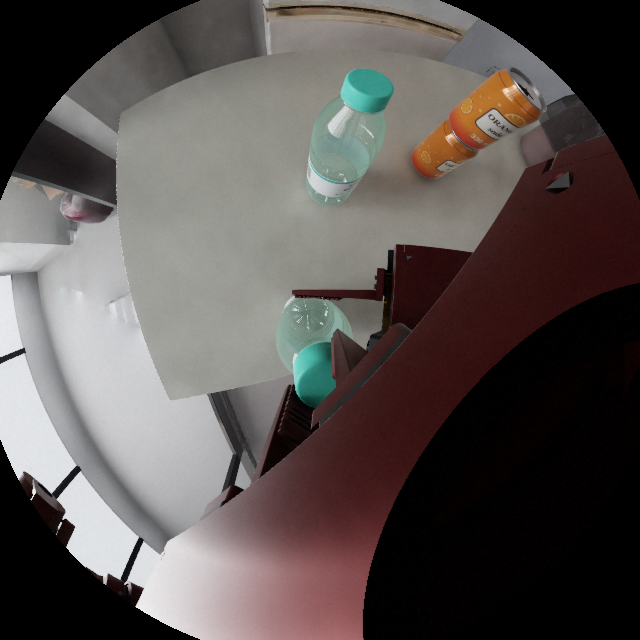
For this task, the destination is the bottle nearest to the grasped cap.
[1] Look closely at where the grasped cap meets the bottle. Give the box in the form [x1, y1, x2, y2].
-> [280, 310, 380, 410]
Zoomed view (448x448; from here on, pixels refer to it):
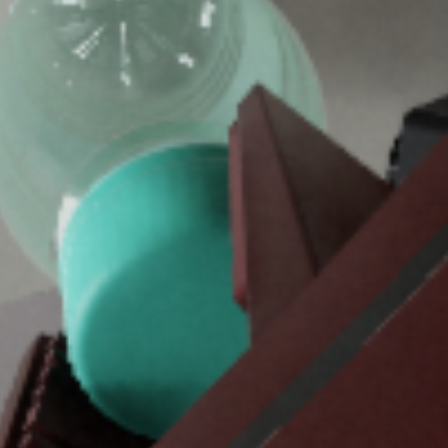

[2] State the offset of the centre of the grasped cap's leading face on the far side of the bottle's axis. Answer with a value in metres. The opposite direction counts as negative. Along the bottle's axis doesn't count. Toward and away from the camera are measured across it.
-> -0.002

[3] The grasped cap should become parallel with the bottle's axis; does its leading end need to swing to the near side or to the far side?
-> far side

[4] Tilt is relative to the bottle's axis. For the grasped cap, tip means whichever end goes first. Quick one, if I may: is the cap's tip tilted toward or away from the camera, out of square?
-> Toward
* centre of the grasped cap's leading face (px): (194, 260)
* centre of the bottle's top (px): (182, 241)
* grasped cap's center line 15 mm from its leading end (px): (213, 333)
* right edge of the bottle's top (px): (303, 206)
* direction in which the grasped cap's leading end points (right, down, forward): [-0.12, -0.37, 0.92]
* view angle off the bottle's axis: 22°
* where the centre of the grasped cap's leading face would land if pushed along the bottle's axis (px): (185, 226)
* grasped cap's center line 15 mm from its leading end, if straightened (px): (209, 311)
